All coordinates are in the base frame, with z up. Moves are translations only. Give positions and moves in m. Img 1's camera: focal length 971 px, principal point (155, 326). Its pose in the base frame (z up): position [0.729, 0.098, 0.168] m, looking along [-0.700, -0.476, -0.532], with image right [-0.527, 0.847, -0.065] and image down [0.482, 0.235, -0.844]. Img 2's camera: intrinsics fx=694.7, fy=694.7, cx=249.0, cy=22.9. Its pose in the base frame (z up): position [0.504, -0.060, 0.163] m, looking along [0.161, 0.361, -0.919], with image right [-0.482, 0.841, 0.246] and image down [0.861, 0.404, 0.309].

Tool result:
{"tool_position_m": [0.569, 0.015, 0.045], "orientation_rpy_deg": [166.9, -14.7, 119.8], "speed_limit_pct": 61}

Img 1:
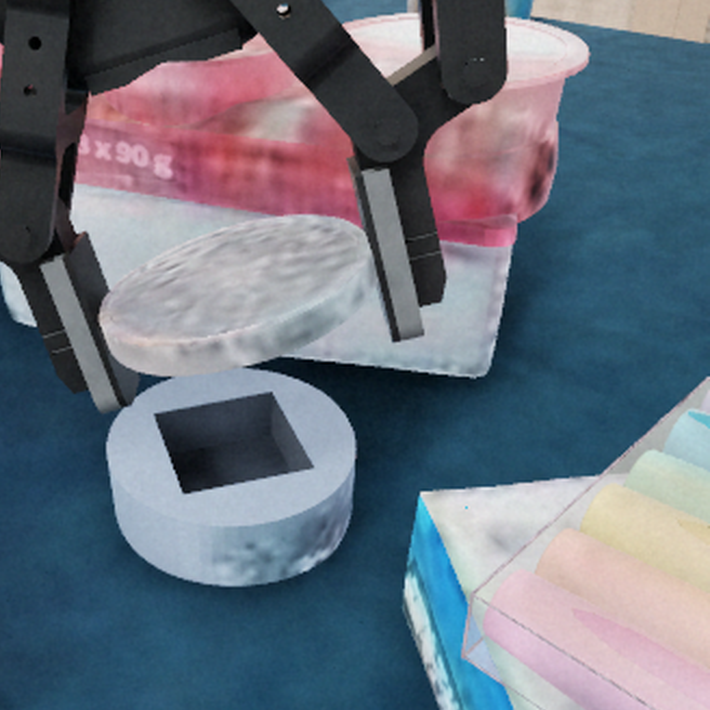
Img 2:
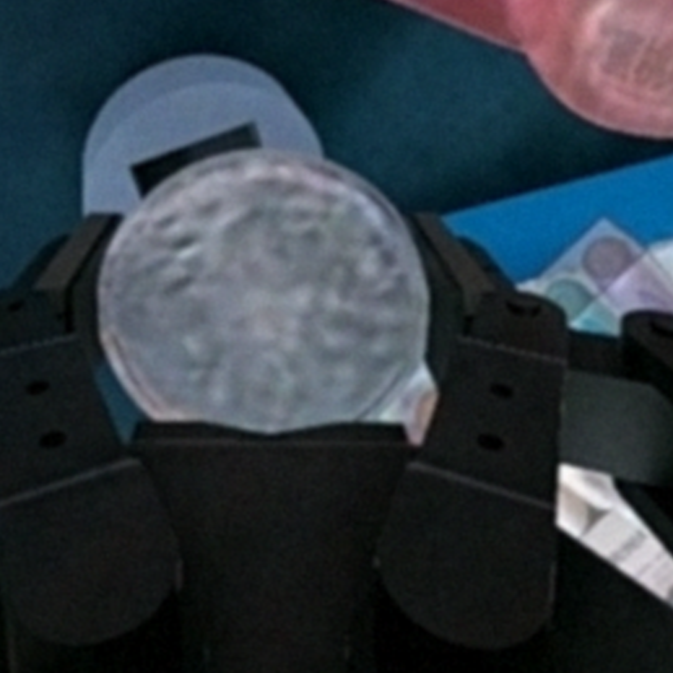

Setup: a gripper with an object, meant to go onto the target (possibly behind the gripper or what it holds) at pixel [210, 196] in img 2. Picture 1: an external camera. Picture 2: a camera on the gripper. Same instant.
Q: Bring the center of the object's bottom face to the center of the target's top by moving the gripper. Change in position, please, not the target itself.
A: [0.002, -0.002, -0.037]

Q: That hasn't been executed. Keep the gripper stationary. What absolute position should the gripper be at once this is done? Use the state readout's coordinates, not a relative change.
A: [0.569, 0.015, 0.045]
